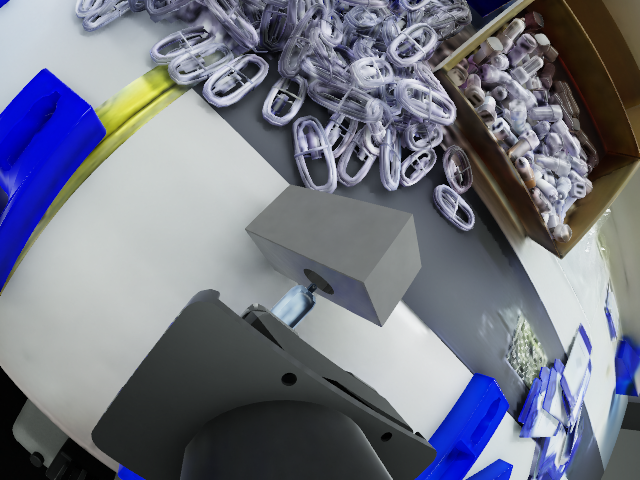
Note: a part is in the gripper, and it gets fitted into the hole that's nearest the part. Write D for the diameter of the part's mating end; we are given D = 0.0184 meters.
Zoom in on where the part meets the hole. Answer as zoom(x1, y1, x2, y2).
zoom(260, 230, 360, 330)
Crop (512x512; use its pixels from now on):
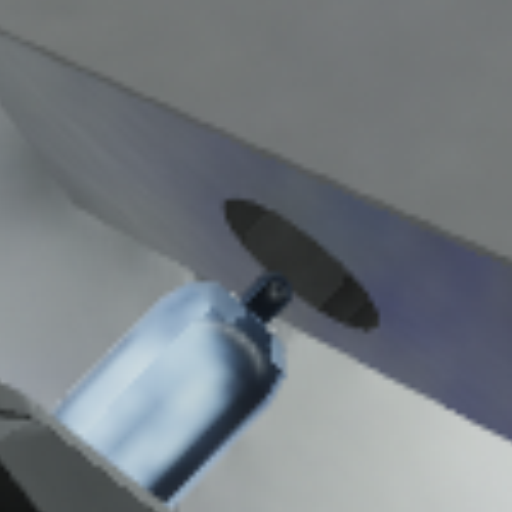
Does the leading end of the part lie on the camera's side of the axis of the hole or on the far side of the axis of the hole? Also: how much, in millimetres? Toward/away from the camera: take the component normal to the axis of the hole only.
Unclear from this view: probably between 8 mm to the camera's side and 2 mm to the far side. A closer look or another angle would help.
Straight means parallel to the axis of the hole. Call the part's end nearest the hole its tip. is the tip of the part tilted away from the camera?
no
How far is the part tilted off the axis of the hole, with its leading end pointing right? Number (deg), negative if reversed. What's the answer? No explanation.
4
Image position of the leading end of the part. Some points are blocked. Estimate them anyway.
(285, 278)
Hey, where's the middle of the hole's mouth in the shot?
(299, 265)
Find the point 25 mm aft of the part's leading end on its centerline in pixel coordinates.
(141, 428)
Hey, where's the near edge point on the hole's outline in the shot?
(318, 242)
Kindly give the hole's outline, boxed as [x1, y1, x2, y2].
[222, 198, 378, 329]
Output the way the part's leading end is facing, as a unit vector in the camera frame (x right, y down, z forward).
[0.69, -0.71, 0.15]
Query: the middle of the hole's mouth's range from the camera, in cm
18.7 cm
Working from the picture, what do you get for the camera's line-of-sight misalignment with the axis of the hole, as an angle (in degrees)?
74°
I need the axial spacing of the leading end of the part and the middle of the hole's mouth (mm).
3 mm
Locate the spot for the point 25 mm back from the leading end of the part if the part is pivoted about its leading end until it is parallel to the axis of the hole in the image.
(152, 436)
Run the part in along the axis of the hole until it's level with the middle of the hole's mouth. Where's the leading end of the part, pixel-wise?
(300, 260)
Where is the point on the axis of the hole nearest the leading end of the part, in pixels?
(285, 283)
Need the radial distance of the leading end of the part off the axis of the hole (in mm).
2 mm
